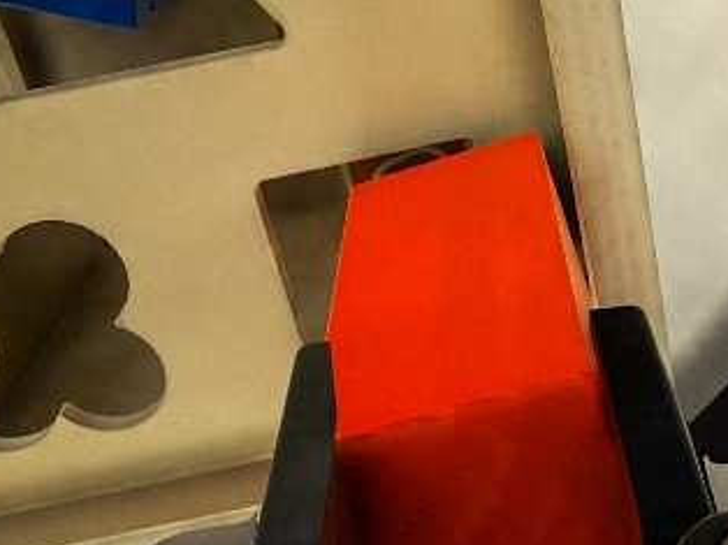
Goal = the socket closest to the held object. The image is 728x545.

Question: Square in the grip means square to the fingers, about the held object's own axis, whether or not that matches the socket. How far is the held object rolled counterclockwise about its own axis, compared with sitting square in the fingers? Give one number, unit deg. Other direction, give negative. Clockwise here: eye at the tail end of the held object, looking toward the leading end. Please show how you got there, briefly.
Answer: Across its leading end, its midline runs from (383, 266) to (562, 210)
Square in the fingers, that would run from (378, 250) to (566, 226)
So it's rolled about 11° counterclockwise
Final answer: +11
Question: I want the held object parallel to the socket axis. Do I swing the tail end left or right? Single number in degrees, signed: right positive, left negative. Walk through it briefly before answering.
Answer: Leading end at (472, 238)
50 mm back along its center line: (489, 452)
If it were straight, that would be at (496, 426)
The difference has a component of 7.0 px left
At about 9.1 px/mm, that's 7.0 / 9.1 = 0.8 mm
Its tail end leans asin(0.8 / 50) = 1° that way, so its leading end points right
Final answer: +1
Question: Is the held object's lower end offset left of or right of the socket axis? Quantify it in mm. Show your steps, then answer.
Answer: Leading end at (472, 238), socket at (390, 260)
Gap along the axis ≈ 6.1 mm
Pushed straight in, it lands at (470, 222)
Its miss has a component of 81.5 px right
Scale that way ≈ 6.34 px/mm
Offset = 81.5 / 6.34 = 12.9 mm
Final answer: 12.9 mm right
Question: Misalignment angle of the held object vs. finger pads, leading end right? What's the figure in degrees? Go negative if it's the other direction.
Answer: 0
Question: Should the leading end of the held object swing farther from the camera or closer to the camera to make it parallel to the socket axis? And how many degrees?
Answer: 4° farther
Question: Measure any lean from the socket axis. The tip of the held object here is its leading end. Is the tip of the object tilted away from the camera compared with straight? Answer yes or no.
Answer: no
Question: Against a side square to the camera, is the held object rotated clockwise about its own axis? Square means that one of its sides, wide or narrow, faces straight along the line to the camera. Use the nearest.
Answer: No
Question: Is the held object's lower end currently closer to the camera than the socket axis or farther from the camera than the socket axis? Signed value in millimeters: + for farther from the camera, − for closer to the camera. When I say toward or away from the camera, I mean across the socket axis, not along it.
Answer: -6.1
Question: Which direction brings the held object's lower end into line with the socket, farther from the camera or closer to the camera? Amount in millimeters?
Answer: 6.1 mm farther
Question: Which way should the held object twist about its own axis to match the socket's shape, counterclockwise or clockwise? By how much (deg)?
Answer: 7° clockwise
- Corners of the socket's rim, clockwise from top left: (251, 182), (475, 135), (517, 332), (312, 374)
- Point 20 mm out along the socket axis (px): (387, 321)
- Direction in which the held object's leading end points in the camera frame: [-0.05, -0.49, 0.87]
